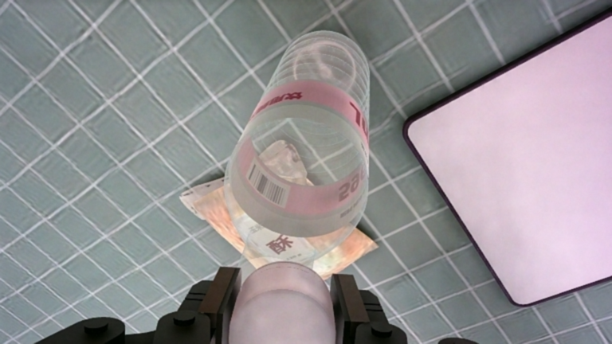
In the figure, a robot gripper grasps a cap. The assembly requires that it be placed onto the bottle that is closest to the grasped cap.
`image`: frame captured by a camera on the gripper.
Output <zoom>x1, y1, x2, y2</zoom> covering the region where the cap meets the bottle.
<zoom>150, 124, 370, 344</zoom>
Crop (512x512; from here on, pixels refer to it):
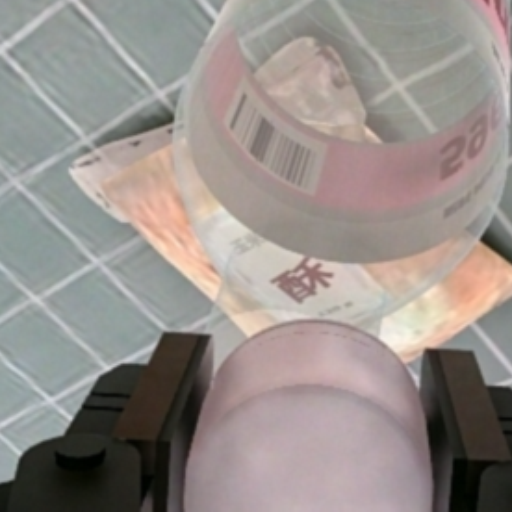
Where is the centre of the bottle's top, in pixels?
[282, 377]
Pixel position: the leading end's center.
[313, 421]
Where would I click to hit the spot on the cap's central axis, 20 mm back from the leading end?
[308, 496]
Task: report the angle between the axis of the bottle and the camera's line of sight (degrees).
46.4°
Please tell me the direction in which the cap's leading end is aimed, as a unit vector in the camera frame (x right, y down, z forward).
[-0.02, -0.18, 0.98]
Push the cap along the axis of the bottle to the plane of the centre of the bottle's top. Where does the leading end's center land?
[320, 384]
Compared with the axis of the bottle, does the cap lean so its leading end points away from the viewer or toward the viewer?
Away
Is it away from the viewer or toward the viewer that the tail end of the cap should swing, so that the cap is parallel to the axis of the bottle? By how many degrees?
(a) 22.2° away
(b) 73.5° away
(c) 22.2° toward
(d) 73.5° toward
a
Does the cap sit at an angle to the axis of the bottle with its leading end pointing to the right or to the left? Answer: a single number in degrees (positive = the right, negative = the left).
-3.2
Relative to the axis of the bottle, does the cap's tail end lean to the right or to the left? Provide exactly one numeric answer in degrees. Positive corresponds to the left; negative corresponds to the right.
-3.2
